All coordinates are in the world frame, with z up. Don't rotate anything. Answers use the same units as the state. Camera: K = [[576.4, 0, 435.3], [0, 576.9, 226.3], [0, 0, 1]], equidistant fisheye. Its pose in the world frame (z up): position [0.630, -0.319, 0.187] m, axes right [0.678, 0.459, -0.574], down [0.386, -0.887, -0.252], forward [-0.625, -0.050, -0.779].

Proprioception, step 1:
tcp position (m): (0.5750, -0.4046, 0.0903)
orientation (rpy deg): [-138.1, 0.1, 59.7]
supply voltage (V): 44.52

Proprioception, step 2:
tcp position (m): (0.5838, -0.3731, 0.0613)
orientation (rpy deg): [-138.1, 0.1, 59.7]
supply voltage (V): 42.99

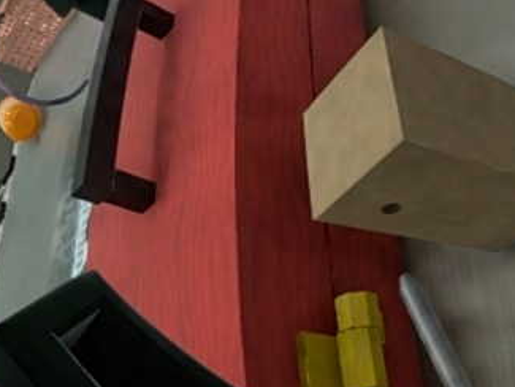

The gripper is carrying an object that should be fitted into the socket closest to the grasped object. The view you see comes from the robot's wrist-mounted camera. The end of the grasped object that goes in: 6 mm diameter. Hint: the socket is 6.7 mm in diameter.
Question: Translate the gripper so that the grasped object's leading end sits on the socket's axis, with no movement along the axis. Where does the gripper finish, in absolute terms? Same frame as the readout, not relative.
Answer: (0.5820, -0.3750, 0.0578)
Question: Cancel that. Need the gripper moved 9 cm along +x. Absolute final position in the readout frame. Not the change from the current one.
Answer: (0.6738, -0.3731, 0.0613)
